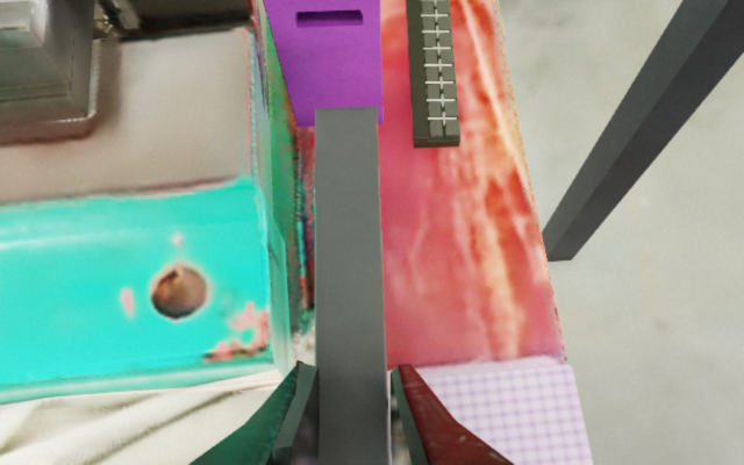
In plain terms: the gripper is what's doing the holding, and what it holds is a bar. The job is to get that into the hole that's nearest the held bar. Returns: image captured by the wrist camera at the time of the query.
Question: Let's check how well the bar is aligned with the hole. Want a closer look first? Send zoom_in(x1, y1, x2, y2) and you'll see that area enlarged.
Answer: zoom_in(130, 0, 510, 380)
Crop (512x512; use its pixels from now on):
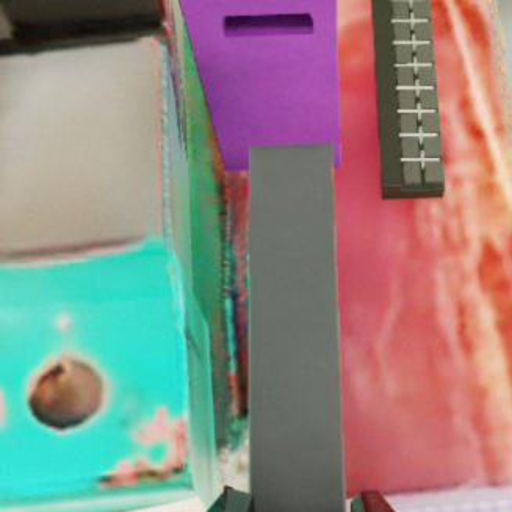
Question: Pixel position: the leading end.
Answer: (291, 146)
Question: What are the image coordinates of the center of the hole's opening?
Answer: (267, 25)
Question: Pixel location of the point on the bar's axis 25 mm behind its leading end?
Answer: (293, 257)
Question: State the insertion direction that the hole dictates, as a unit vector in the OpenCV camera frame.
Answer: [-0.02, -0.94, 0.35]
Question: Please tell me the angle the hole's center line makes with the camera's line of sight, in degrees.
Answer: 51°
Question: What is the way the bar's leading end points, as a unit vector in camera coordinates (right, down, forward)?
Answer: [-0.03, -0.93, 0.36]
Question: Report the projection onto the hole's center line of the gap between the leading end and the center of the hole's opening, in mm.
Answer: 28.9 mm
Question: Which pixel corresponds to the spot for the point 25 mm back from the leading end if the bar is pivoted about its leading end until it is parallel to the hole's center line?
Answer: (292, 258)
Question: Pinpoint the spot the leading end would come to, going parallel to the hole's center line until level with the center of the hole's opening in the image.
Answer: (290, 30)
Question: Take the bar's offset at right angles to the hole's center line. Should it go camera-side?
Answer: Yes.
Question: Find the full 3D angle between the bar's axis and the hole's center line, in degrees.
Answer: 1°
